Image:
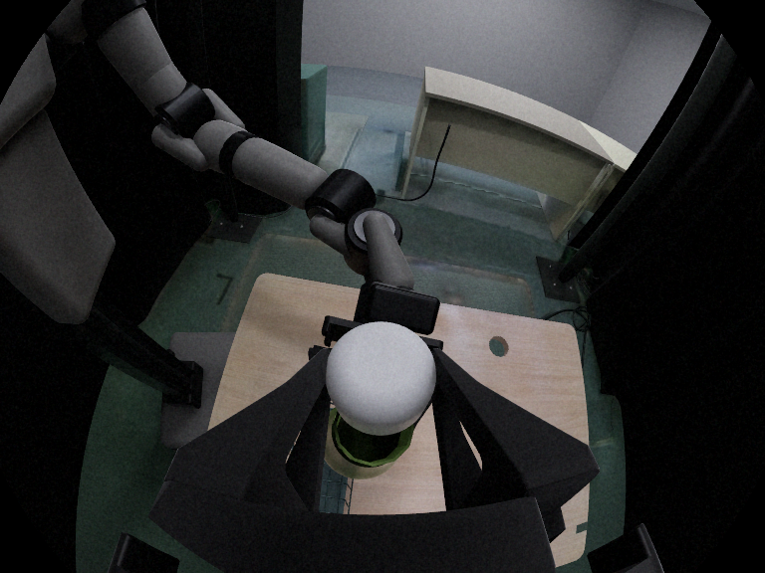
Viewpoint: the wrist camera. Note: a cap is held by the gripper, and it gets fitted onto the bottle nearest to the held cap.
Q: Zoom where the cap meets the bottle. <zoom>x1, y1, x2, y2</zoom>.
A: <zoom>270, 270, 500, 500</zoom>
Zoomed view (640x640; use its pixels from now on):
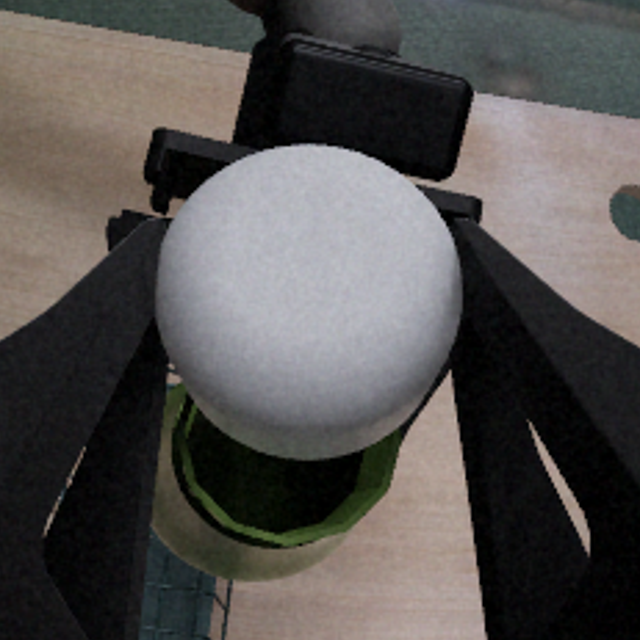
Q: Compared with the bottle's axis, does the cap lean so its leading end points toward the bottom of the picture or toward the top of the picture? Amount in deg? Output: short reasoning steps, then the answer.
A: Leading end at [307, 328]
30 mm back along its center line: [311, 257]
If it were straight, that would be at [338, 277]
The difference has a component of 19.4 px toward the top of the picture
At about 7.43 px/mm, that's 19.4 / 7.43 = 2.6 mm
Its tail end leans asin(2.6 / 30) = 5° that way, so its leading end points toward the bottom of the picture
Answer: Down, 5°
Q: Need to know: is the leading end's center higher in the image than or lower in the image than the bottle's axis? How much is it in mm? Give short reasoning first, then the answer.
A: Leading end at [307, 328], bottle at [290, 435]
Gap along the axis ≈ 8.8 mm
Pushed straight on, it lands at [300, 340]
Its miss has a component of 96.1 px toward the top of the picture
Scale that way ≈ 5.73 px/mm
Offset = 96.1 / 5.73 = 16.8 mm
Answer: Higher, 16.8 mm
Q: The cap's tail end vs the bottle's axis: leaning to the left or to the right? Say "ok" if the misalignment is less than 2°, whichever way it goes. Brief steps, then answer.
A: Leading end at [307, 328]
30 mm back along its center line: [311, 257]
If it were straight, that would be at [338, 277]
The difference has a component of 26.9 px to the left
At about 7.82 px/mm, that's 26.9 / 7.82 = 3.4 mm
Its tail end leans asin(3.4 / 30) = 7° that way, so its leading end points to the right
Answer: Left
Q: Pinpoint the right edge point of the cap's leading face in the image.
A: [441, 326]
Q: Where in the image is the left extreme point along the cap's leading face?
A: [172, 326]
